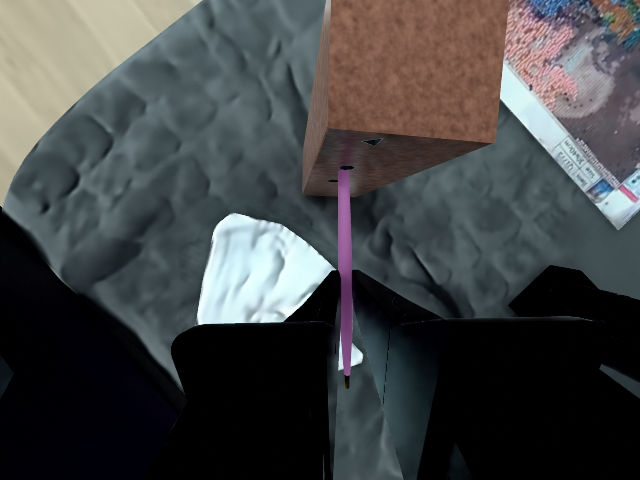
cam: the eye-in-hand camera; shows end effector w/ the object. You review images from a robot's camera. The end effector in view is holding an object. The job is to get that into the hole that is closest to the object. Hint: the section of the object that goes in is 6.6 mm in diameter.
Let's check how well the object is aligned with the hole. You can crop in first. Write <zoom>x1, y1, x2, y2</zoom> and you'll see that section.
<zoom>290, 150, 390, 250</zoom>
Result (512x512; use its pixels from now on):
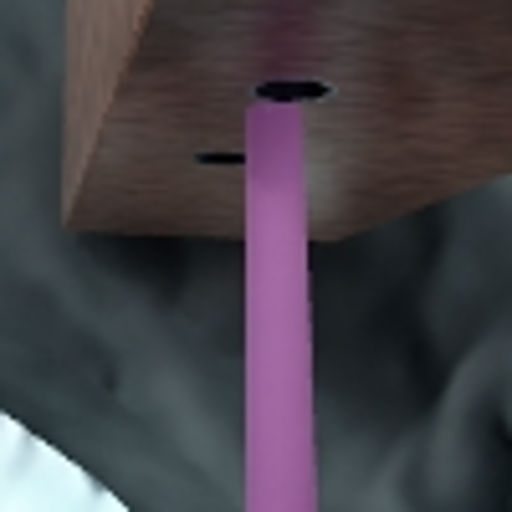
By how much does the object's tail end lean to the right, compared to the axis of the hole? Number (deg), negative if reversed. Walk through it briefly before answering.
Leading end at [273, 106]
30 mm back along its center line: [279, 418]
If it were straight, that would be at [263, 420]
The difference has a component of 15.8 px to the right
At about 10.15 px/mm, that's 15.8 / 10.15 = 1.6 mm
Its tail end leans asin(1.6 / 30) = 3° that way, so its leading end points to the left
Final answer: +3
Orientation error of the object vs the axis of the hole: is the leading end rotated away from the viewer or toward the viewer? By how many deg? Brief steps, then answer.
If it were straight, the object would be seen about 76° from end-on
It's seen about 80° from end-on
Its tail end leans 80 - 76 = 4° away from the viewer, so its leading end points toward the viewer
Final answer: Toward, 4 degrees
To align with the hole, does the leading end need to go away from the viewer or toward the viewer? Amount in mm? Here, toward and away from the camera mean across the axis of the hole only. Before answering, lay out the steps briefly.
Leading end at [273, 106], hole at [292, 91]
Gap along the axis ≈ 0.8 mm
Pushed straight in, it lands at [273, 97]
Its miss has a component of 6.3 px away from the viewer
Scale that way ≈ 2.89 px/mm
Offset = 6.3 / 2.89 = 2.2 mm
Final answer: Toward, 2.2 mm
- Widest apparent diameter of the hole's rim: 77 px
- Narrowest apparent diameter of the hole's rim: 21 px
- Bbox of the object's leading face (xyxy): [245, 101, 302, 112]
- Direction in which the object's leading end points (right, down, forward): [-0.04, -0.99, -0.15]
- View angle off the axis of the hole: 75 degrees
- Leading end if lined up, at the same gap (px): [291, 100]
